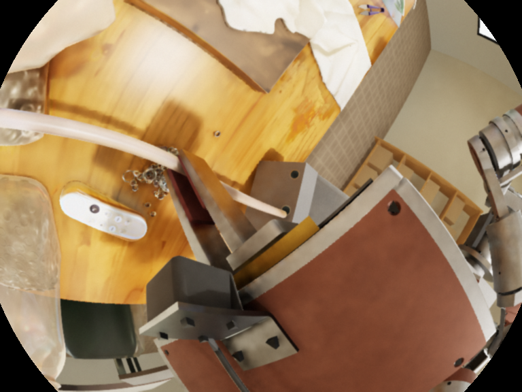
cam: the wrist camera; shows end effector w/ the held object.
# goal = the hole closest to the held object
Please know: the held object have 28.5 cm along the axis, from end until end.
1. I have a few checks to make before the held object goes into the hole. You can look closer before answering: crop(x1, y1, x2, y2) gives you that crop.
crop(230, 190, 330, 290)
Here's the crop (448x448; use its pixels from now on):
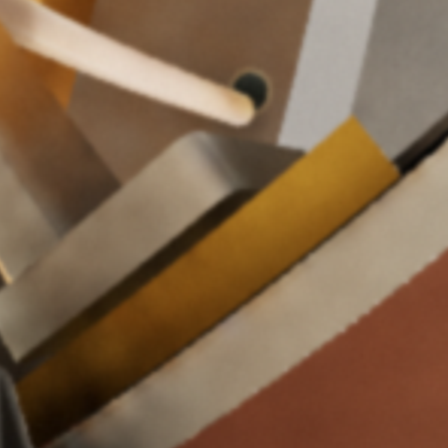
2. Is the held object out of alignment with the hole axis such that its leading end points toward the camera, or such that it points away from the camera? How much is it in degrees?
away, 5 degrees
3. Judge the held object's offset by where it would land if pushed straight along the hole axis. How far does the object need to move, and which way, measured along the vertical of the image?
5.6 mm toward the top
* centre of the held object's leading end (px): x=239, y=110
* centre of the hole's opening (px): x=249, y=92
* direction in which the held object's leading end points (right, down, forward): [0.53, 0.24, 0.81]
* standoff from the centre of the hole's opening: 2.7 mm
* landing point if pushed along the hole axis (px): x=244, y=111
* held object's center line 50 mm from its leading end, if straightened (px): x=127, y=74
